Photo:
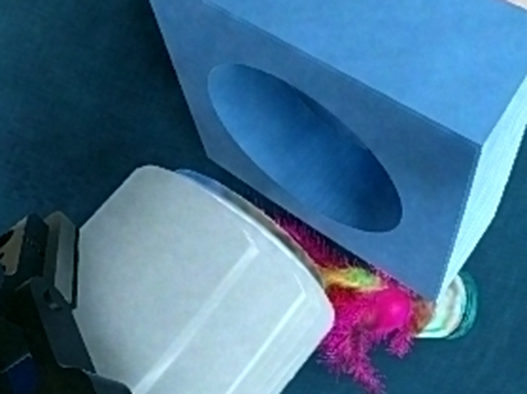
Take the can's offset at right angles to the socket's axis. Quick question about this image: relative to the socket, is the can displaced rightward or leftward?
It's displaced rightward.
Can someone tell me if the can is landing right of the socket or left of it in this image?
It's landing right of it.
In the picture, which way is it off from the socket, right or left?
right
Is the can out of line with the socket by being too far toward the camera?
Yes
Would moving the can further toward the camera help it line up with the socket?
No
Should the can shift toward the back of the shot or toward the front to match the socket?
Toward the back
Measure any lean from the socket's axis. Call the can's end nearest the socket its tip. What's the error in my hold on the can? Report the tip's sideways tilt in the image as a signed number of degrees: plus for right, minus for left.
-2°
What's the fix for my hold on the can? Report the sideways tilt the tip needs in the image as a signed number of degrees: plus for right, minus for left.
2°
